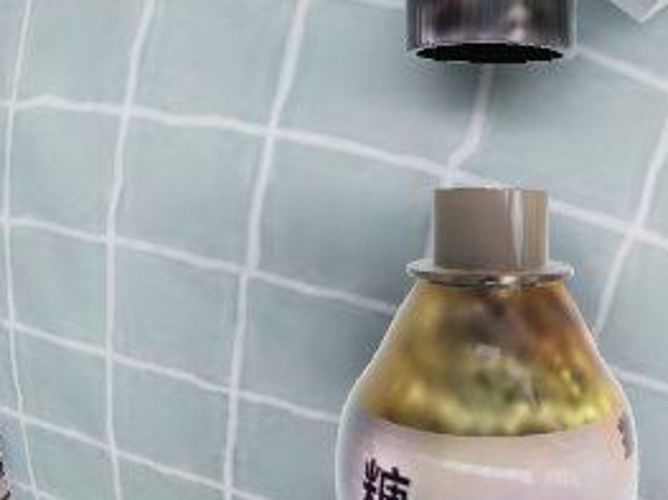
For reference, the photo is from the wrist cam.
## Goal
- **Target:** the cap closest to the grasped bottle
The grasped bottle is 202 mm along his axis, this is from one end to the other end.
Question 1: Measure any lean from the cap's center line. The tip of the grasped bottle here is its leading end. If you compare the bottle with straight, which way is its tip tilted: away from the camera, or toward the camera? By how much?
Away from the camera, 6 degrees
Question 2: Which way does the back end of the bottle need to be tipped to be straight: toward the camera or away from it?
The back end needs to be tipped away from the camera.
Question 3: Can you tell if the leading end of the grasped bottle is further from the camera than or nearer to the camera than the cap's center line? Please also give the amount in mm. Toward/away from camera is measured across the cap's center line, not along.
Unclear from this view: probably between 15.0 mm nearer and 1.0 mm further. A closer look or another angle would help.
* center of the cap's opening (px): x=489, y=53
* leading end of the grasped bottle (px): x=490, y=188
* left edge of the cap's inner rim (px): x=415, y=55
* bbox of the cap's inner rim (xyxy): [415, 42, 563, 62]
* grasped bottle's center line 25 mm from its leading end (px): x=489, y=315
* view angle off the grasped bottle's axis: 89°
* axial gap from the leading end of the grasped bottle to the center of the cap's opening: 26.6 mm
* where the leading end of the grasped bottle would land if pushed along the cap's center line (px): x=491, y=51
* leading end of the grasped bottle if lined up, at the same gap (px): x=488, y=186
